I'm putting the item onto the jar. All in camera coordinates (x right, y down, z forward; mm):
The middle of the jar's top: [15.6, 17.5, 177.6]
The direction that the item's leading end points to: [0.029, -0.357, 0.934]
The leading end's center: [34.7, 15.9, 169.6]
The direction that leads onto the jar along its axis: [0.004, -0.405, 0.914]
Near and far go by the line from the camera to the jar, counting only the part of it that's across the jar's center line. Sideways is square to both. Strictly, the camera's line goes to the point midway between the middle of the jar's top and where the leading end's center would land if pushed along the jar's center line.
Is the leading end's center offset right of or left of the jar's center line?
Right

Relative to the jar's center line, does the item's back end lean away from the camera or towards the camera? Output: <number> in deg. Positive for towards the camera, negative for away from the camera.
+3

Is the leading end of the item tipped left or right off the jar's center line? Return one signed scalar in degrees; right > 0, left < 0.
+1
